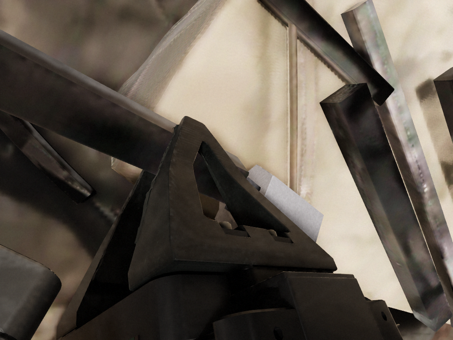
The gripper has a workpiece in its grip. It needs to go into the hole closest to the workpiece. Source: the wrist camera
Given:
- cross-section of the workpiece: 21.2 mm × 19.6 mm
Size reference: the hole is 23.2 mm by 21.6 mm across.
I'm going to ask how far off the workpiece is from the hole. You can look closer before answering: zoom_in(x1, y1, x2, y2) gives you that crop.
zoom_in(80, 20, 310, 250)
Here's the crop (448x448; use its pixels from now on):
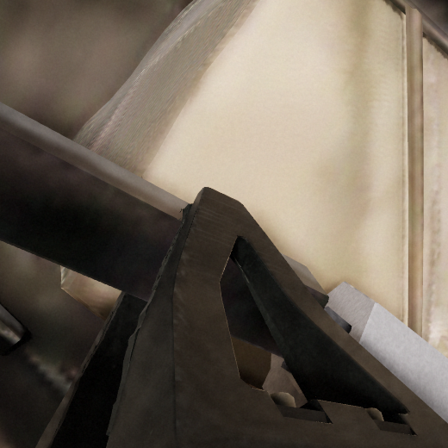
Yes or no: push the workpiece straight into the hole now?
No. Tilt the workpiece's back end 9.1° up in the image and 9.9° away from the camera, pivoting on its leading end. Twist it 10.3° counterclockwise, as seen from its back end. Move the workpiece 5.2 mm down in the image. Then slide it straight in.
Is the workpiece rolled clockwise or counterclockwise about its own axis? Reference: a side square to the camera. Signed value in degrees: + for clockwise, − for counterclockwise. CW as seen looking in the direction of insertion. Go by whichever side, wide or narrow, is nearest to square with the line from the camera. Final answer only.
+19.2
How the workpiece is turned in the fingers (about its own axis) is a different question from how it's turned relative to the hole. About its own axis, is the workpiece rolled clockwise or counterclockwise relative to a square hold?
Counterclockwise
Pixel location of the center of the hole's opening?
(314, 347)
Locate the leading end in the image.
(295, 311)
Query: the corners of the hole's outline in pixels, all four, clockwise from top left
(326, 305), (353, 327), (300, 395), (280, 365)
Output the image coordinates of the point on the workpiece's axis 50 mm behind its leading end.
(132, 233)
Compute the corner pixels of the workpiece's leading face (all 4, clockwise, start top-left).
(305, 264), (330, 298), (284, 360), (264, 321)
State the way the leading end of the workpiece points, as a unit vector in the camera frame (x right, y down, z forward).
[0.77, 0.38, 0.52]
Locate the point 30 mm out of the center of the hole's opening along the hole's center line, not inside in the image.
(232, 289)
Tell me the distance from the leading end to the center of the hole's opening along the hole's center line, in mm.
11.5 mm
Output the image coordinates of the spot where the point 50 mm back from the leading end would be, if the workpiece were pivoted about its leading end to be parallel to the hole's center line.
(144, 201)
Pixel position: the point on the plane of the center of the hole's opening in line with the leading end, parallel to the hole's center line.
(325, 332)
